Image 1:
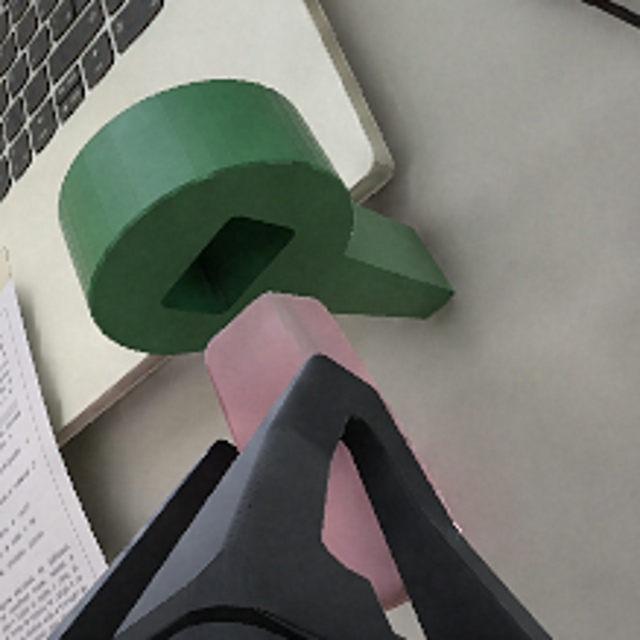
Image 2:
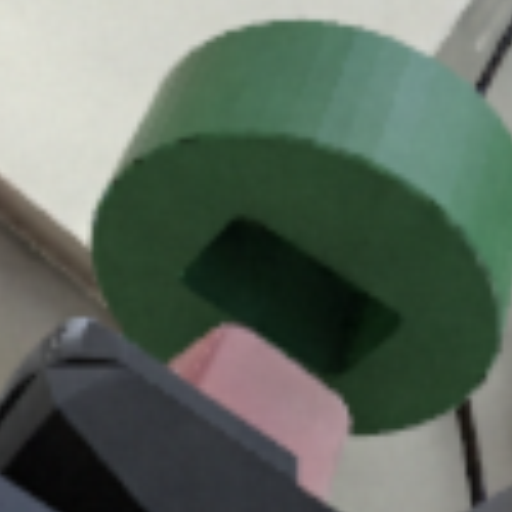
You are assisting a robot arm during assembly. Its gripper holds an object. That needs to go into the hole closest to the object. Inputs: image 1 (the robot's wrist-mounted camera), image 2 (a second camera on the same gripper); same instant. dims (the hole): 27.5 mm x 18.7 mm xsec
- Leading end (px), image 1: (256, 320)
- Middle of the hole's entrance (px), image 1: (227, 268)
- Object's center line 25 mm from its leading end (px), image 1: (313, 429)
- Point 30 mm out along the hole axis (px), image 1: (287, 389)
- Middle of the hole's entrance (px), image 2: (290, 299)
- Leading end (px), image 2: (264, 378)
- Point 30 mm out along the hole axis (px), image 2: (227, 471)
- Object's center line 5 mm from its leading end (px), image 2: (251, 407)
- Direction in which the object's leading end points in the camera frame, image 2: [0.30, -0.74, 0.60]
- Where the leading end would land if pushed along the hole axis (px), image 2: (291, 303)
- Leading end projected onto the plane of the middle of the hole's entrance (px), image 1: (230, 267)
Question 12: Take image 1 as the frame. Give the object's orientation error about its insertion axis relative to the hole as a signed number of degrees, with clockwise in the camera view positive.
3°
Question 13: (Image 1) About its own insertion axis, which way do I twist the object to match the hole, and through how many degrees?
Counterclockwise, through 3 degrees.
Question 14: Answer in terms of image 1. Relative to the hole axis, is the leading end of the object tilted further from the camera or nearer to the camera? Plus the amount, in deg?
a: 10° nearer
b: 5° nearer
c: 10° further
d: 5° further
b
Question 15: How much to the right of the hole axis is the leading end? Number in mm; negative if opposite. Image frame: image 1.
1
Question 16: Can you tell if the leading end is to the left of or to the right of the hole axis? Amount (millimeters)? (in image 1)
1 mm right
